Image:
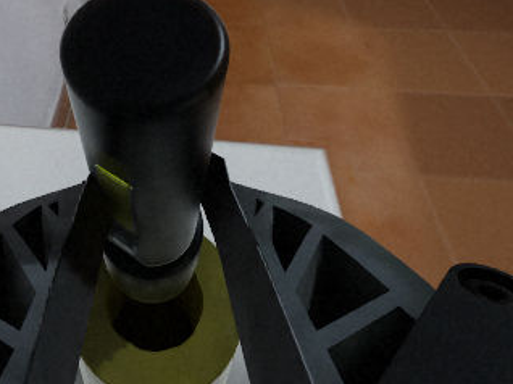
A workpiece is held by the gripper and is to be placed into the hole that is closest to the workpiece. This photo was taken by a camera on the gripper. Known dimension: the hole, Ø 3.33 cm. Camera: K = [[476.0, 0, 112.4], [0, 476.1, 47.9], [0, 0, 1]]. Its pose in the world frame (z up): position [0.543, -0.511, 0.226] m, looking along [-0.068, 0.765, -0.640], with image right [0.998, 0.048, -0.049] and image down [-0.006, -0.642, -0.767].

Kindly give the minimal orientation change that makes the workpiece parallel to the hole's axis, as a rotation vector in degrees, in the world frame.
[-12, 1, 0]
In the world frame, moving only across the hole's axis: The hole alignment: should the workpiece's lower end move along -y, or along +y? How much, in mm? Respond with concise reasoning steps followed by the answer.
Move right ≈ 1.0 mm, along [1.00, -0.02, 0.00]
Move to the far side ≈ -11.2 mm, along [0.02, 1.00, 0.00]
y: 1.0 × -0.02 + -11.2 × 1.0 = -11.2 mm
=> 11.2 mm -y
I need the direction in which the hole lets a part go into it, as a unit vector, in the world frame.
[0.00, 0.00, -1.00]
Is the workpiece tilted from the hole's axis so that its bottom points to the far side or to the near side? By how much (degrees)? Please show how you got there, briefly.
If it were straight, the workpiece would be seen about 27° from end-on
It's seen about 15° from end-on
Its back end leans 27 - 15 = 12° to the near side, so its bottom points to the far side
=> 12 degrees to the far side
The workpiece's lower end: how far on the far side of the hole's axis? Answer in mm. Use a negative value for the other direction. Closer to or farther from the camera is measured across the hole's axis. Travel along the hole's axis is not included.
+11.2
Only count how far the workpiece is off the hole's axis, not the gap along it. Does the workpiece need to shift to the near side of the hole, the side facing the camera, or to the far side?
near
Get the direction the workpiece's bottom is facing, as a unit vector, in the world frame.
[0.01, 0.21, -0.98]
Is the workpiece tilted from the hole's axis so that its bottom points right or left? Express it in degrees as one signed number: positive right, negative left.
+1
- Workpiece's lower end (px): (150, 255)
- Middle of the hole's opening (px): (153, 296)
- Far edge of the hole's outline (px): (153, 248)
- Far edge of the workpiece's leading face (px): (151, 211)
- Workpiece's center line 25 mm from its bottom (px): (150, 232)
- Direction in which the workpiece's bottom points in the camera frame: [0.07, 0.61, 0.79]
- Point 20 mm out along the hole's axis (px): (153, 268)
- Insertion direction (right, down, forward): [0.05, 0.77, 0.64]
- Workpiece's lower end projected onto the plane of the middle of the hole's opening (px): (150, 263)
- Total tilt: 12 degrees
